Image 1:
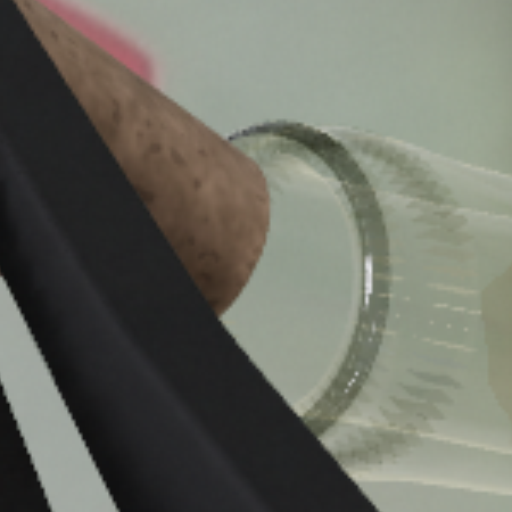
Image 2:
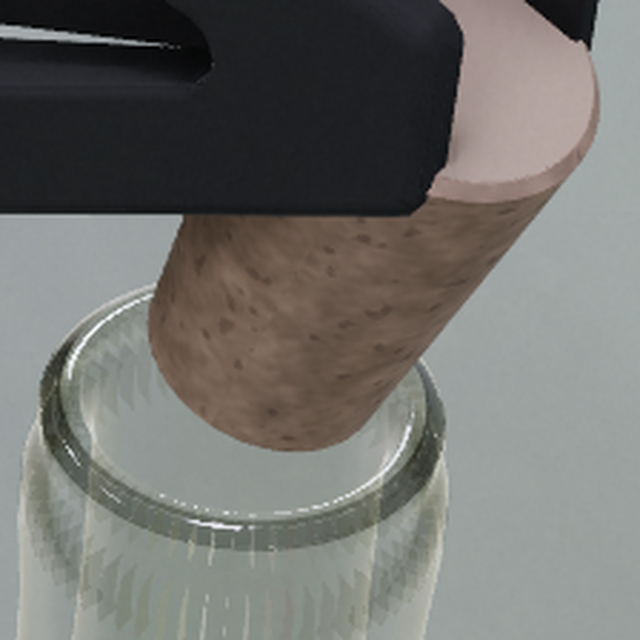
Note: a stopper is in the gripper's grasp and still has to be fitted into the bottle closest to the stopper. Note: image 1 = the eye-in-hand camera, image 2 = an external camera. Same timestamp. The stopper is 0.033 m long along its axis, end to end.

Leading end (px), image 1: [206, 251]
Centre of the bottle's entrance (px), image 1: [248, 281]
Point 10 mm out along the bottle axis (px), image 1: [155, 264]
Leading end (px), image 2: [260, 358]
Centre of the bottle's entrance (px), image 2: [243, 398]
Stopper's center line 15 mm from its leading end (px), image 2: [339, 224]
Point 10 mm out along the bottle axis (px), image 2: [254, 286]
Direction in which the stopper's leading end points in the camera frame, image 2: [-0.33, 0.57, 0.75]
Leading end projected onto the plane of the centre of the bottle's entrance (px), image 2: [254, 415]
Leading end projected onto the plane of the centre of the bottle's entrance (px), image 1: [253, 260]
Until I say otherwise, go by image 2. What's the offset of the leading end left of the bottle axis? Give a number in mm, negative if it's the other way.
-0.8
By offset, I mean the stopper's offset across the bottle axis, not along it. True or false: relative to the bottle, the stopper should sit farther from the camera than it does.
True
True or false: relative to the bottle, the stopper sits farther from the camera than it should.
False
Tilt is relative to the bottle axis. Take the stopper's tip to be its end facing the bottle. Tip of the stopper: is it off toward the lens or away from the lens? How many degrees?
Away from the lens, 9°
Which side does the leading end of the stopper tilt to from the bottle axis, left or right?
Left
